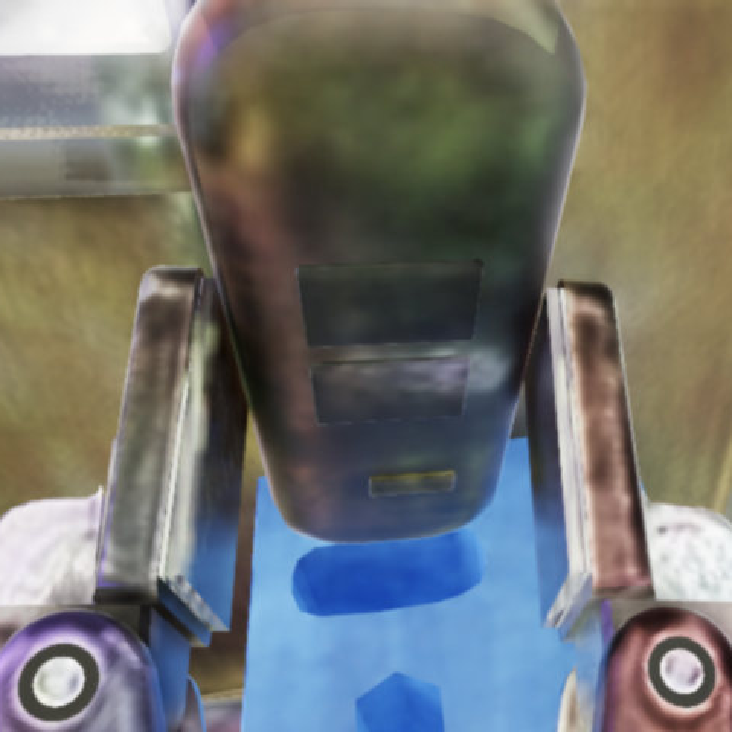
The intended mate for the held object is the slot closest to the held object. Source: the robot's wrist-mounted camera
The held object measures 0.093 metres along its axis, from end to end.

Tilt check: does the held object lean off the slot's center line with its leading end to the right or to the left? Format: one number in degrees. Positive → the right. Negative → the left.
-6
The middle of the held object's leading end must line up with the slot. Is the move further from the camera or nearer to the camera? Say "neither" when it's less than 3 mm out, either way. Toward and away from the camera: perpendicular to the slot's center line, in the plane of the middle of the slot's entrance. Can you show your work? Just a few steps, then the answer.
Leading end at x=387, y=519, slot at x=388, y=571
Gap along the axis ≈ 28.9 mm
Pushed straight in, it lands at x=410, y=606
Its miss has a component of 39.5 px nearer to the camera
Scale that way ≈ 4.17 px/mm
Offset = 39.5 / 4.17 = 9.5 mm
So: Further
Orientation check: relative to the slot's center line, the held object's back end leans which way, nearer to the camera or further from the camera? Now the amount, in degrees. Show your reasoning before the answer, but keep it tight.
Leading end at x=387, y=519
50 mm back along its center line: x=385, y=330
If it were straight, that would be at x=326, y=281
The difference has a component of 52.1 px nearer to the camera
At about 4.94 px/mm, that's 52.1 / 4.94 = 10.5 mm
Its back end leans asin(10.5 / 50) = 12° that way, so its leading end points further from the camera
So: 12 deg nearer
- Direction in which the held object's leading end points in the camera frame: [-0.09, 0.54, 0.84]
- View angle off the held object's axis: 27 deg
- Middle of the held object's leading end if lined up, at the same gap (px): x=364, y=482
